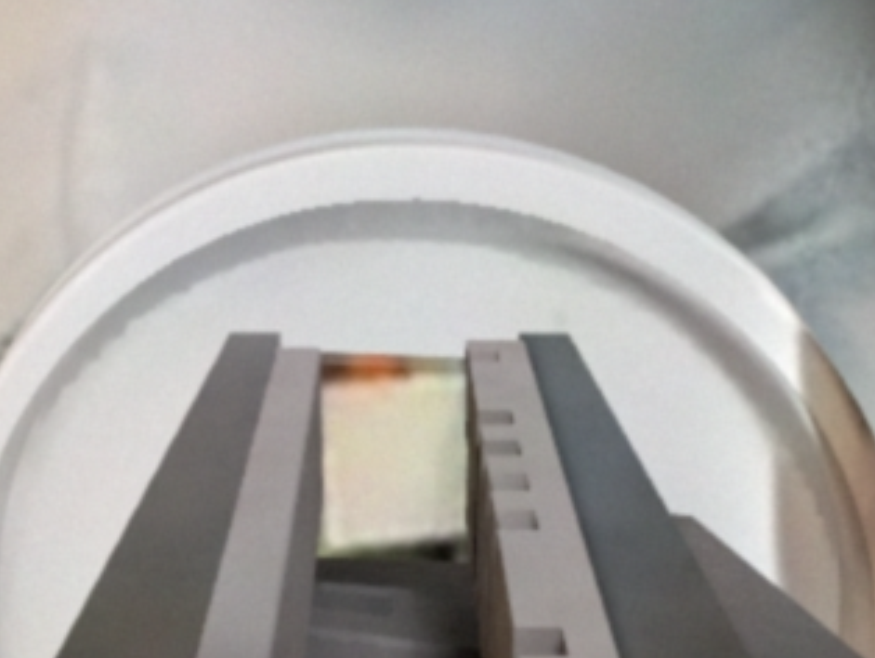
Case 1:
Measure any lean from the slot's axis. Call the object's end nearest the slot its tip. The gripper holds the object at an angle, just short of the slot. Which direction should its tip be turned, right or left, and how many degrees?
Left, 5 degrees

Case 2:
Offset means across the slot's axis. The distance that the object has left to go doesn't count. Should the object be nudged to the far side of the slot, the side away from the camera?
No

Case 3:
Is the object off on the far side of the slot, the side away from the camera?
Yes

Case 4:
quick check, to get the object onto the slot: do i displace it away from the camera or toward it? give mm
toward the camera, 2.6 mm

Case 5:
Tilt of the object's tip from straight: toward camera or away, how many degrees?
Away, 9°

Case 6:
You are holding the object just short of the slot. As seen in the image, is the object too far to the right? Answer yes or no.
Yes
